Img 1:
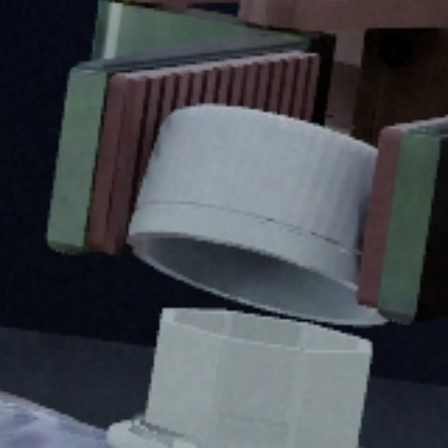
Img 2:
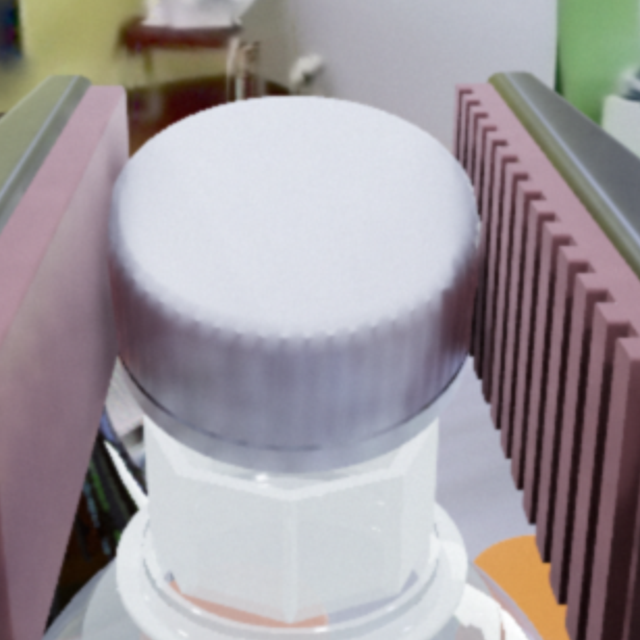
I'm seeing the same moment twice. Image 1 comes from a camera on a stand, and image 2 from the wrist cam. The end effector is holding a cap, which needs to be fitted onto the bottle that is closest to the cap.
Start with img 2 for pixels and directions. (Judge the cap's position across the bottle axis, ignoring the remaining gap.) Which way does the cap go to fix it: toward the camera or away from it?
Toward the camera, 4.2 mm.
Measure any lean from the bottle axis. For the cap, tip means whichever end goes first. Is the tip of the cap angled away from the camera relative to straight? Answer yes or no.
yes
